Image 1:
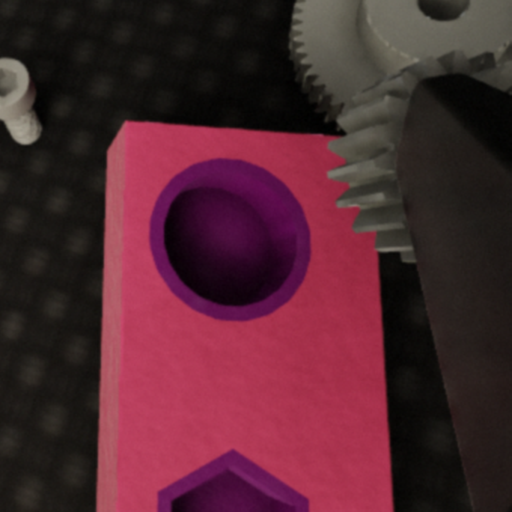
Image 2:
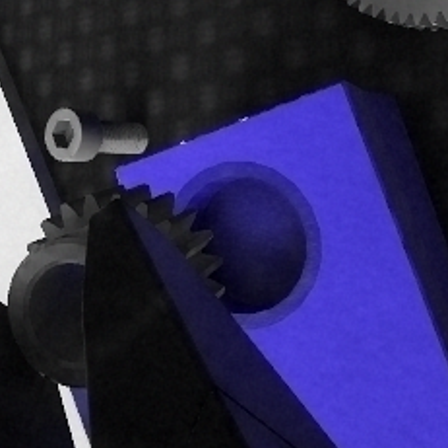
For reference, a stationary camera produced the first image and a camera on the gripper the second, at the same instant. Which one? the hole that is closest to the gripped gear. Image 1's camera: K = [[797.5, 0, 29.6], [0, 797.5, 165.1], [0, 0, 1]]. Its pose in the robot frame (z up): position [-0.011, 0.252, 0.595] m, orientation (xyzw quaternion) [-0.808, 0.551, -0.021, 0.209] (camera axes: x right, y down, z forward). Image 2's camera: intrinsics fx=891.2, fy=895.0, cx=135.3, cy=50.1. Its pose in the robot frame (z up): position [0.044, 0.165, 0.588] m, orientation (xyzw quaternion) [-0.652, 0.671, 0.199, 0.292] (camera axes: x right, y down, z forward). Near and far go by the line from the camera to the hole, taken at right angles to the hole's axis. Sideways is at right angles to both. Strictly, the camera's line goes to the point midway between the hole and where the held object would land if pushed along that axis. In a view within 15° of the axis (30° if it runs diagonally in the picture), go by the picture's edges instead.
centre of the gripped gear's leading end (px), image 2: [137, 273]
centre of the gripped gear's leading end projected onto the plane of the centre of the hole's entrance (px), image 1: [252, 245]
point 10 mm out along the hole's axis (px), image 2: [222, 247]
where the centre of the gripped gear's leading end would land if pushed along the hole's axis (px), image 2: [262, 243]
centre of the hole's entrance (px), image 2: [239, 244]
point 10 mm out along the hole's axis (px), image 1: [248, 227]
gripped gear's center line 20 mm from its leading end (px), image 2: [73, 312]

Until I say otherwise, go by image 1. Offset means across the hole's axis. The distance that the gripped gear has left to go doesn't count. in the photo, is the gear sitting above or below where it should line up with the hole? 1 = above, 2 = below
2

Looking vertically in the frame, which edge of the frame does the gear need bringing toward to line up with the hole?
The top edge
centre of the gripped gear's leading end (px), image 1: [419, 167]
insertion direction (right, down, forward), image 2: [0.40, 0.13, 0.91]

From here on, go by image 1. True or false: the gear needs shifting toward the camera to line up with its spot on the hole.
True

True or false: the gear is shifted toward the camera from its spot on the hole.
False
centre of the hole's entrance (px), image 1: [230, 237]
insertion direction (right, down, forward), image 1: [-0.07, 0.26, 0.96]
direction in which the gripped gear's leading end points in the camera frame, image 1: [-0.09, 0.14, 0.99]
